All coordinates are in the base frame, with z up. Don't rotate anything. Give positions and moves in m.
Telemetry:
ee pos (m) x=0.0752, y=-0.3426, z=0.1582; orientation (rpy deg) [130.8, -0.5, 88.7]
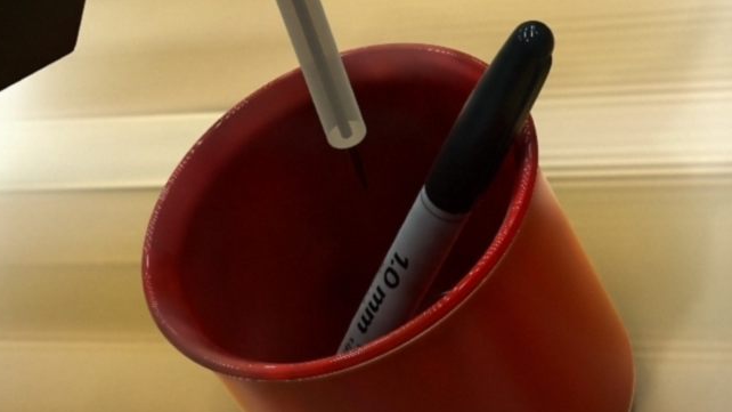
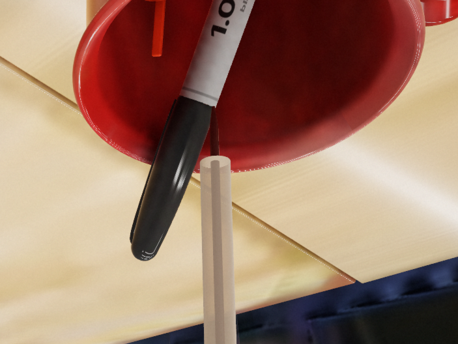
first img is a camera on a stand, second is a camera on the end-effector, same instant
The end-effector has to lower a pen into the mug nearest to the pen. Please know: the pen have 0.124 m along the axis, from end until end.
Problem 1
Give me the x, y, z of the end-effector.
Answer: x=0.0752, y=-0.3426, z=0.1582
